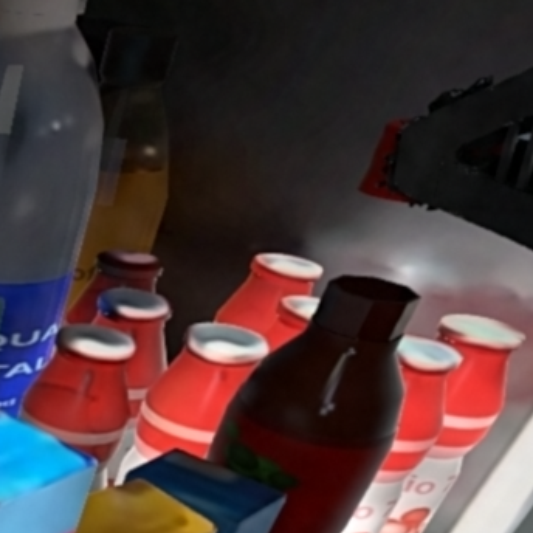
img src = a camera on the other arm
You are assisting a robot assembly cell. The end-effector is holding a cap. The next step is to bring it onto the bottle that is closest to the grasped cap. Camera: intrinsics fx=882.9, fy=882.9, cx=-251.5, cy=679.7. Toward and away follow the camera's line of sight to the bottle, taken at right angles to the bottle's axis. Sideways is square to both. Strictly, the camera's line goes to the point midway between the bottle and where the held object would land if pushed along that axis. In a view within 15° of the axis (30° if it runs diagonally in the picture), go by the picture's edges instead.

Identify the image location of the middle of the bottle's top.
(373, 288)

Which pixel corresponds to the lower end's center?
(419, 193)

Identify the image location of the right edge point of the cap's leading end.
(486, 200)

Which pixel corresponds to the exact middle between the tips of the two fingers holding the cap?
(416, 149)

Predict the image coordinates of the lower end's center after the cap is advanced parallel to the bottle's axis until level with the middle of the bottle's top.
(371, 290)

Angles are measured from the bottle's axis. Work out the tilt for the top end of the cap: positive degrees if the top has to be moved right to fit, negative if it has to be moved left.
+3.5°

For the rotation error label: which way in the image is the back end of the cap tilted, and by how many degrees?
Left, 3.5°

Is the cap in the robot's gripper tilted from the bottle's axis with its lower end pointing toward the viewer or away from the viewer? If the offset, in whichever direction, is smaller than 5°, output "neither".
neither

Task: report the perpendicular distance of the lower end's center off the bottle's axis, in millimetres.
2 mm
